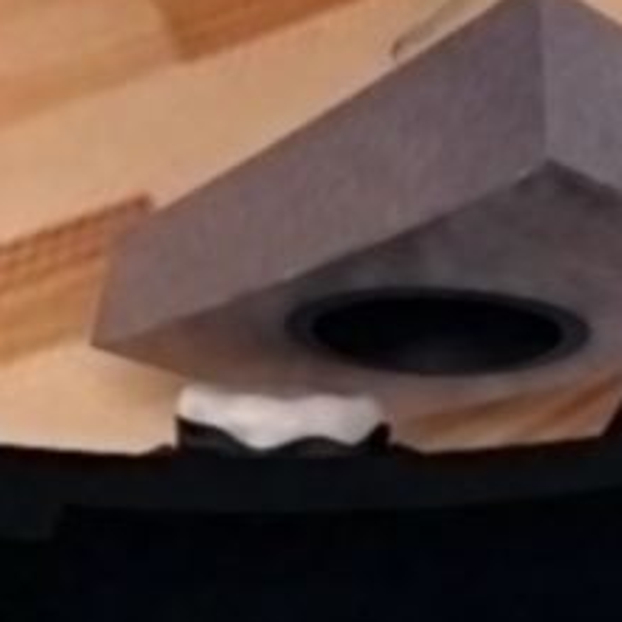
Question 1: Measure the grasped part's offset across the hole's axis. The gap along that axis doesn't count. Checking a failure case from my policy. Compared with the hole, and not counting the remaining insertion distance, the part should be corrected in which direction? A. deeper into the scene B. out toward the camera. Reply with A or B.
B
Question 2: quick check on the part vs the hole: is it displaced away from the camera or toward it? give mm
away from the camera, 12.2 mm
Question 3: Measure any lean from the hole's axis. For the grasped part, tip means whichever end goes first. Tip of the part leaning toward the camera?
Yes
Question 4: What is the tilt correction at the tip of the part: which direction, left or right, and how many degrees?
Right, 4°
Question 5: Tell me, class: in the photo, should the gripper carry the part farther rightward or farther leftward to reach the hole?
It should carry it farther rightward.
